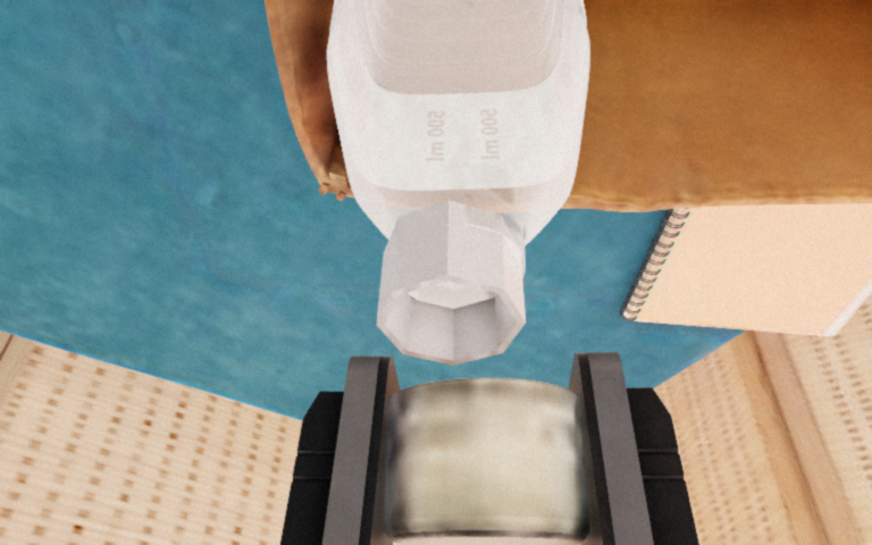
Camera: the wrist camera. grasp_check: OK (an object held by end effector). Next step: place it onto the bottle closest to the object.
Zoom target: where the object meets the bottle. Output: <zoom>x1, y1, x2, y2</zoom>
<zoom>260, 125, 680, 545</zoom>
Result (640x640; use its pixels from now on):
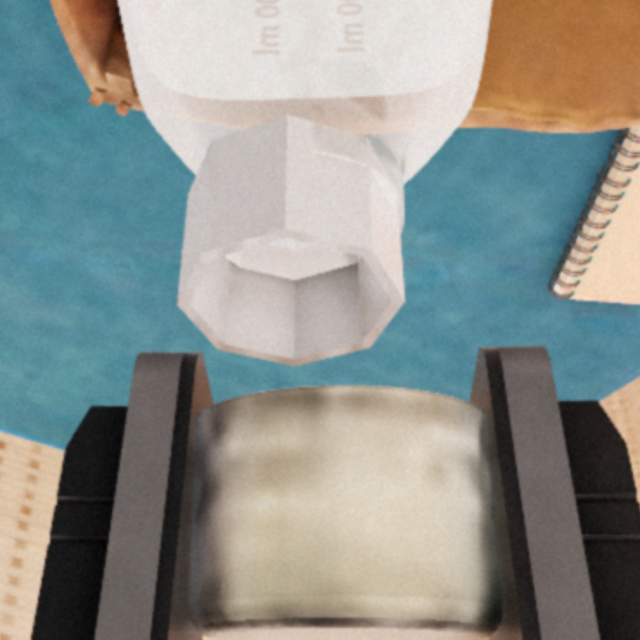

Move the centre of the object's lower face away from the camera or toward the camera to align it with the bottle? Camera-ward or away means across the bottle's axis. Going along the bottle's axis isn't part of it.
Toward

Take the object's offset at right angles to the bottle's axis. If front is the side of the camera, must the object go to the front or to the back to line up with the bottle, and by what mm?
To the front, 2.9 mm.

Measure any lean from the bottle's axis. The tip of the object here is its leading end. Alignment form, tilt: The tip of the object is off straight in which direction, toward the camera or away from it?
The tip is off straight by 16° toward the camera.

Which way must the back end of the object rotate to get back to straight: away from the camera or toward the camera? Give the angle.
Toward the camera, 16°

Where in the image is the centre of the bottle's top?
(290, 302)

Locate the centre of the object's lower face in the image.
(340, 426)

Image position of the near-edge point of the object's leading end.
(343, 384)

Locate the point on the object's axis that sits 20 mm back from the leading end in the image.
(344, 622)

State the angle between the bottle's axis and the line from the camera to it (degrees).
53 degrees

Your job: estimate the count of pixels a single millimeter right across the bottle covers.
8.6

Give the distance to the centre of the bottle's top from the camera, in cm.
12.1 cm

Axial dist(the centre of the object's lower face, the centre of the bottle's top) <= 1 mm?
No

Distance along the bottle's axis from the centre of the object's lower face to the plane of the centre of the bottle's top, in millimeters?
14.7 mm

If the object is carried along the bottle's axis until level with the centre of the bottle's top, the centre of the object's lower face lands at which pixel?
(336, 317)

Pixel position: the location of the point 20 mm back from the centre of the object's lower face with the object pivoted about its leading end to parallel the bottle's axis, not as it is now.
(345, 609)

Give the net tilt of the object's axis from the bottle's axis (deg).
16 degrees
